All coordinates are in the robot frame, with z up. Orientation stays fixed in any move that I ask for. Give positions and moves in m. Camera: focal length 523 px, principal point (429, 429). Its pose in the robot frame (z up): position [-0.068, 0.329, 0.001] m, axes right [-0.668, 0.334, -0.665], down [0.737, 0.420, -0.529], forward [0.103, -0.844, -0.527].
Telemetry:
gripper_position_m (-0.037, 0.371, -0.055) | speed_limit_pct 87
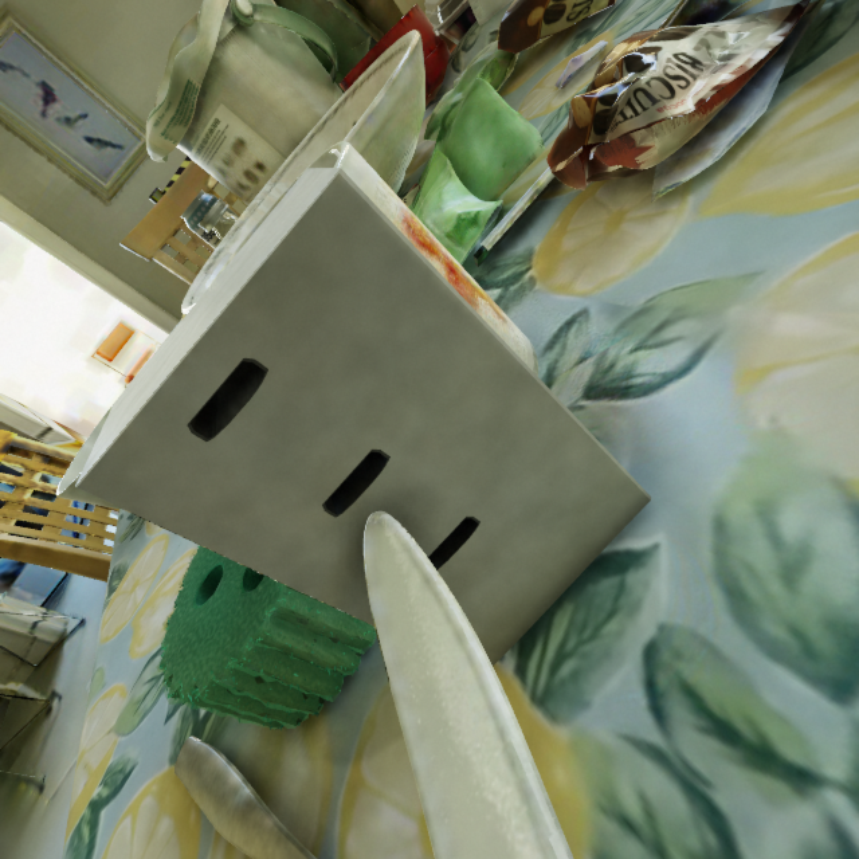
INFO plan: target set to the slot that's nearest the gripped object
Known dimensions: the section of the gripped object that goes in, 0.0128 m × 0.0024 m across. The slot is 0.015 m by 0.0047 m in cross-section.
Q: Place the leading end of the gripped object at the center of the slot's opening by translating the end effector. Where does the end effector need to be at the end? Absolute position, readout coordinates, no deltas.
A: (-0.040, 0.369, -0.049)

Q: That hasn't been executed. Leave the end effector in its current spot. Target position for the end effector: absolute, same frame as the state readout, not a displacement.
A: (-0.037, 0.371, -0.055)
